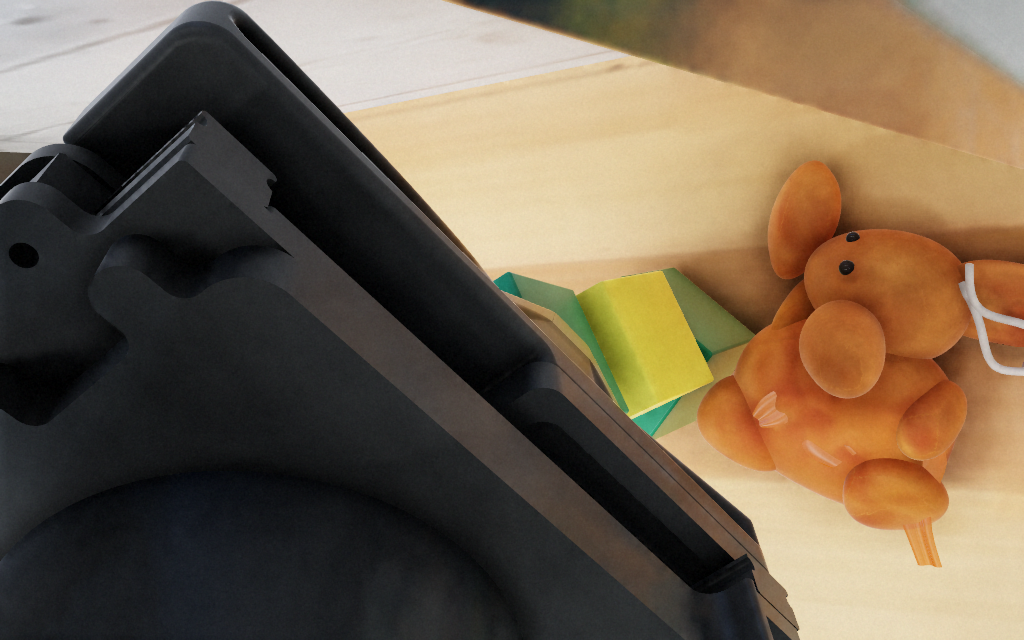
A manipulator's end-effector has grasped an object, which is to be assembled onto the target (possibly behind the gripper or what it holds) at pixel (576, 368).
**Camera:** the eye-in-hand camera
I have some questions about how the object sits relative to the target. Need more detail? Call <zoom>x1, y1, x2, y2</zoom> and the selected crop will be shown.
<zoom>370, 140, 710, 480</zoom>
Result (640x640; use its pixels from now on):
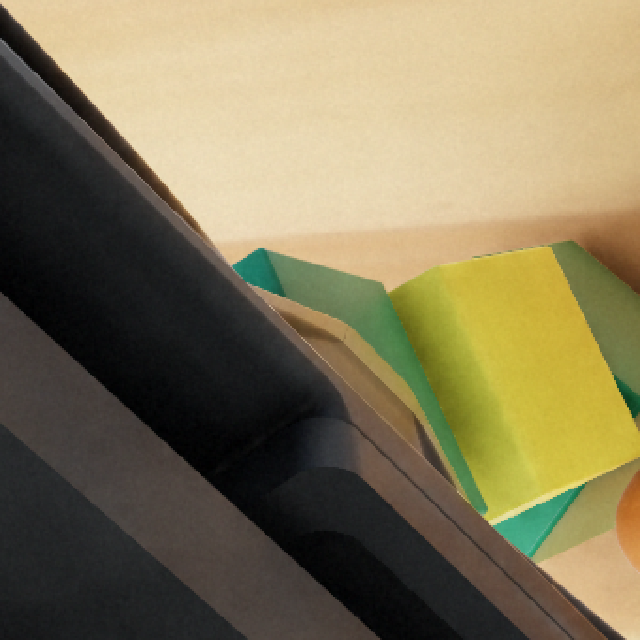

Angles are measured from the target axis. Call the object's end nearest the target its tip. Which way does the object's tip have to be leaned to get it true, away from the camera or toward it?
Toward

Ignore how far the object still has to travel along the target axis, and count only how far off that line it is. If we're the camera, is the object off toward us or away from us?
away from us

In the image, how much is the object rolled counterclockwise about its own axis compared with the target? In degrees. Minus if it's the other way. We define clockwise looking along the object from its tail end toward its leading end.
+4

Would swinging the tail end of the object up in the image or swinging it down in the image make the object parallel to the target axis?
down

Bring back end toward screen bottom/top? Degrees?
Toward screen bottom, 10°

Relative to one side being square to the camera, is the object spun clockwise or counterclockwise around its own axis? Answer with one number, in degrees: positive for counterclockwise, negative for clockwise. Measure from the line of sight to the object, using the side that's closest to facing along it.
+33
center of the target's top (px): [389, 430]
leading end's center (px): [332, 453]
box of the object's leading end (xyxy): [186, 279, 491, 625]
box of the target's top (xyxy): [245, 262, 545, 590]
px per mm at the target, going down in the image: 8.7
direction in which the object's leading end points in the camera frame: [0.48, 0.10, 0.87]
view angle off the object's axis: 27°
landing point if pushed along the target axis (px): [355, 446]
